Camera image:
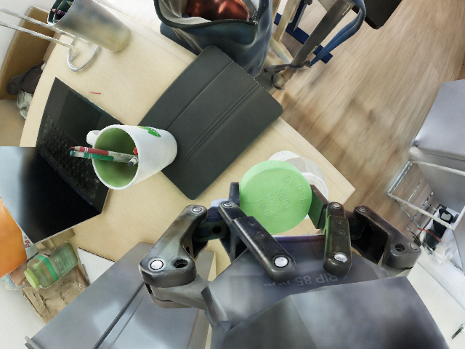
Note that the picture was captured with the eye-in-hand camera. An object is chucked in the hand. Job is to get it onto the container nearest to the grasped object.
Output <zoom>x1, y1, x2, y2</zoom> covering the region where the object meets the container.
<zoom>130, 90, 330, 290</zoom>
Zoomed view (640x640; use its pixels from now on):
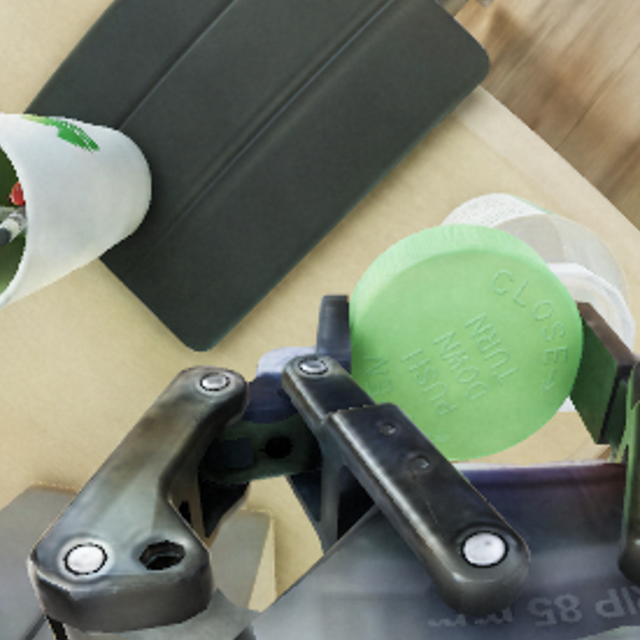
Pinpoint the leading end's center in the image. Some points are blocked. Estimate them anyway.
(456, 330)
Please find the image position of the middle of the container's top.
(566, 344)
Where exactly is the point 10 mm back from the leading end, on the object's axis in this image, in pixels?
(462, 347)
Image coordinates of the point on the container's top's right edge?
(635, 344)
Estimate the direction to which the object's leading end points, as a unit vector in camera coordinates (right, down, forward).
[0.03, -0.35, 0.93]
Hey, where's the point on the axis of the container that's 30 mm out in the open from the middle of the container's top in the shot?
(591, 374)
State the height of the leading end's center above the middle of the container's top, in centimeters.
4.77
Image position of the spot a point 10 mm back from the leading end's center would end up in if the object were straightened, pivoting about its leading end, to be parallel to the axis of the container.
(460, 342)
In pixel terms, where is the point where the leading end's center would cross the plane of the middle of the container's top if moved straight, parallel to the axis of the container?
(441, 288)
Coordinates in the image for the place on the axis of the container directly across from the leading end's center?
(609, 396)
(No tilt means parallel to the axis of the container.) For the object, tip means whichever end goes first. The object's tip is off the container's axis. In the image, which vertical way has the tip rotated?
Up
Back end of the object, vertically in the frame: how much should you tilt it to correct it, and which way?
9°, up
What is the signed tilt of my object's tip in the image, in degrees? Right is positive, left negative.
-3°
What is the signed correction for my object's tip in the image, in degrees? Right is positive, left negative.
3°
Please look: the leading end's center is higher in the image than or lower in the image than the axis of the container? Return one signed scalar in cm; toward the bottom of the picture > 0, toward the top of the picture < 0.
-1.94
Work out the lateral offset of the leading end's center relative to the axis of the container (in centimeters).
4.98
